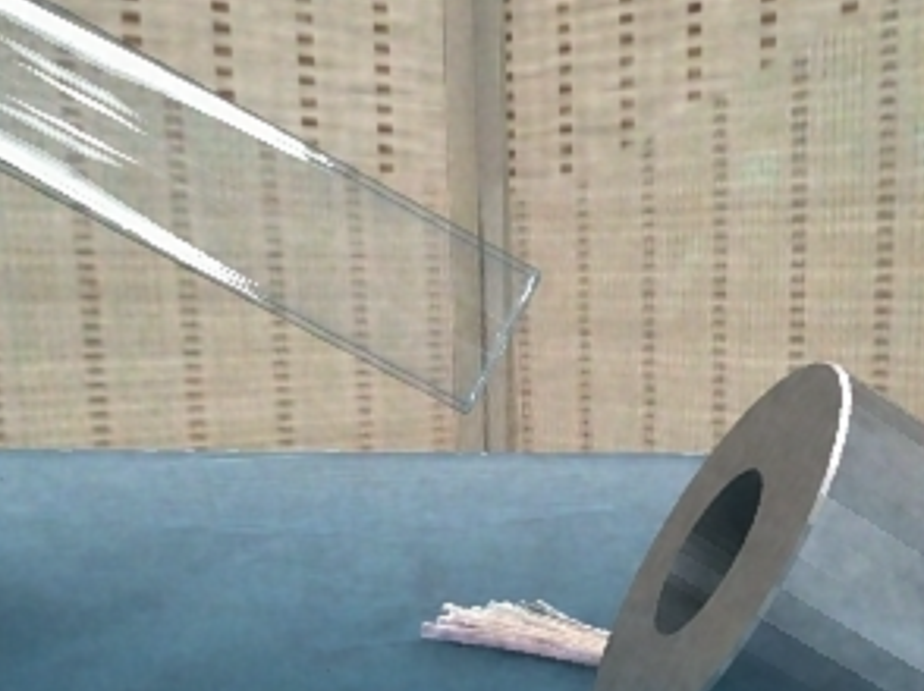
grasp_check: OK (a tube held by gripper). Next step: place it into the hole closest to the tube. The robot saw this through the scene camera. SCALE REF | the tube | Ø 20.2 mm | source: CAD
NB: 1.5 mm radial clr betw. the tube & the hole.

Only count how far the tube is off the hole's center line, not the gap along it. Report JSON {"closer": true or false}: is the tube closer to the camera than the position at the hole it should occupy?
{"closer": false}

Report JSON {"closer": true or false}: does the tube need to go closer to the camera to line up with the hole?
{"closer": true}

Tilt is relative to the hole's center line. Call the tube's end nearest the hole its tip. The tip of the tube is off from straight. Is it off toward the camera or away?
toward

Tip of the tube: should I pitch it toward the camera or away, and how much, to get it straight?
Away, 4°

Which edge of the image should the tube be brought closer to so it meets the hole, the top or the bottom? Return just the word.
bottom

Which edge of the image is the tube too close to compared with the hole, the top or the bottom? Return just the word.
top

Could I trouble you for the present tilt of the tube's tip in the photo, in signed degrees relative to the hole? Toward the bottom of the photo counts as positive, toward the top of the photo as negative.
-3°
